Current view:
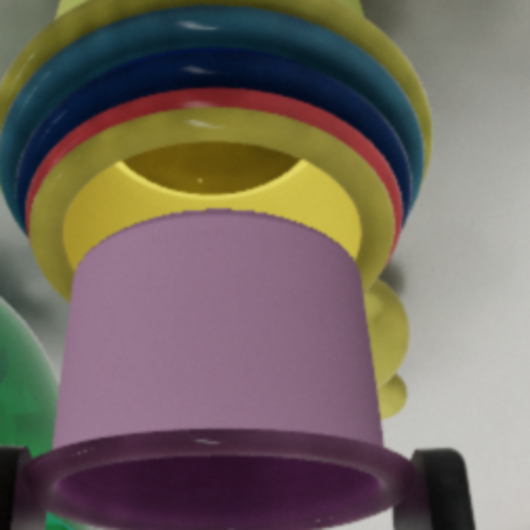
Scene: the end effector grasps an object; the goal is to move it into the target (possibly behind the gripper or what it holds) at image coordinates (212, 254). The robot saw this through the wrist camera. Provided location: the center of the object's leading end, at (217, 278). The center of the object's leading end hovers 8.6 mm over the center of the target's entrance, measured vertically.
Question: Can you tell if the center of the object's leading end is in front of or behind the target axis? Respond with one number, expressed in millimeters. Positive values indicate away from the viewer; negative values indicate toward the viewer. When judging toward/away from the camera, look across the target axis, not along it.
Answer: -4.3

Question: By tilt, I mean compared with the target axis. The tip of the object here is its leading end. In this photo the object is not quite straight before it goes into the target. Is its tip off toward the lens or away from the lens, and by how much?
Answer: Toward the lens, 8°

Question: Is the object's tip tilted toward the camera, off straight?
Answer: Yes.
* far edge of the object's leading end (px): (217, 336)
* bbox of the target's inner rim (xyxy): [58, 143, 365, 337]
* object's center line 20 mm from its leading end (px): (217, 389)
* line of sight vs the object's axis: 61°
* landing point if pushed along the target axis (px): (216, 239)
